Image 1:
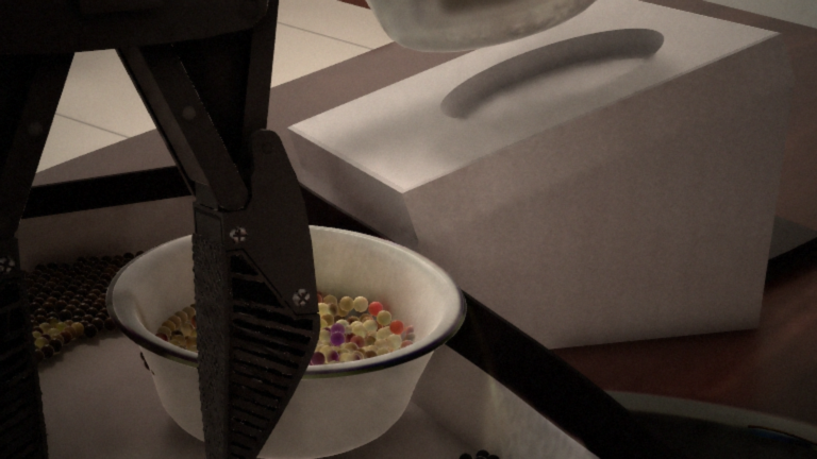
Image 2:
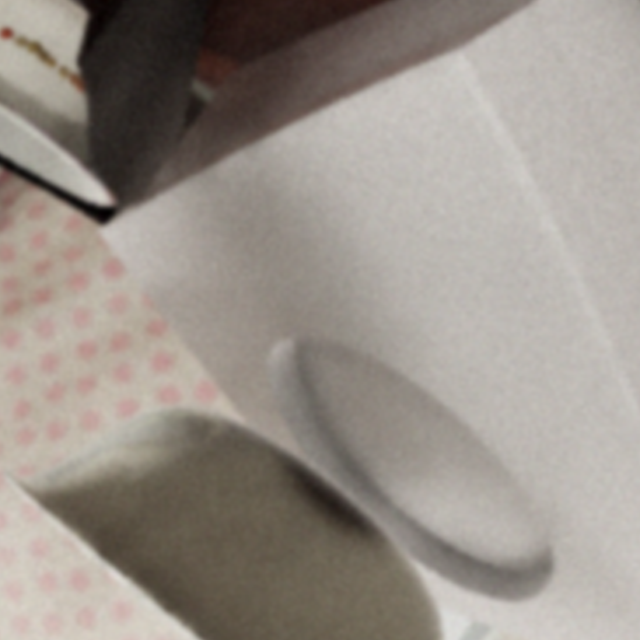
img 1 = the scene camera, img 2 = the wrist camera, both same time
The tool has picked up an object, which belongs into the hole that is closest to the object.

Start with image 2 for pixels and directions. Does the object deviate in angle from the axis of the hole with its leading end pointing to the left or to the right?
Left

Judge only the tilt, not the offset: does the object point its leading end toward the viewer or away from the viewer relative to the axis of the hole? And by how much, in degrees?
2° toward

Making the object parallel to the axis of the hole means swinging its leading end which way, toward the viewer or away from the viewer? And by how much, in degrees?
2° away

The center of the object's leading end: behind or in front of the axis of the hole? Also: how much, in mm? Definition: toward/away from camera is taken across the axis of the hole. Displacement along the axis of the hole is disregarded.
6.6 mm in front

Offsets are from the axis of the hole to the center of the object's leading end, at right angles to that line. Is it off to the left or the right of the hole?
left

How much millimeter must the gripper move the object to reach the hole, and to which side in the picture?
10.6 mm to the right

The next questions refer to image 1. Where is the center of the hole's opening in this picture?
[550, 72]

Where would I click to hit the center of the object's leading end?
[503, 31]

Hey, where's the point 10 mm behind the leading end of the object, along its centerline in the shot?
[496, 5]

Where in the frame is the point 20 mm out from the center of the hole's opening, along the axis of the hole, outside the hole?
[534, 22]

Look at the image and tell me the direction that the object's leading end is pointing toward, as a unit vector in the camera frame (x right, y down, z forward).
[0.25, 0.93, 0.26]

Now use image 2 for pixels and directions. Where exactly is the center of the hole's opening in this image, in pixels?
[401, 479]

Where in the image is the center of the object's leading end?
[316, 505]

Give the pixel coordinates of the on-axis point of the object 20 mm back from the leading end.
[260, 573]

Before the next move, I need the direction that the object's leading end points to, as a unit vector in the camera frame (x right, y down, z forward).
[0.61, -0.75, 0.26]

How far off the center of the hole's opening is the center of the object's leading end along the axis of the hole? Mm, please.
21.1 mm

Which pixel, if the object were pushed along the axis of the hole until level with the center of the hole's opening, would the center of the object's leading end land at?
[375, 441]

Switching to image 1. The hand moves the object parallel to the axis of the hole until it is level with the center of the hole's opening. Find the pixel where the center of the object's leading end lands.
[520, 84]

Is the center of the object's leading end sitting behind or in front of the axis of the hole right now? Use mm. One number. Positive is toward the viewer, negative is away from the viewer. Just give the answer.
3.6
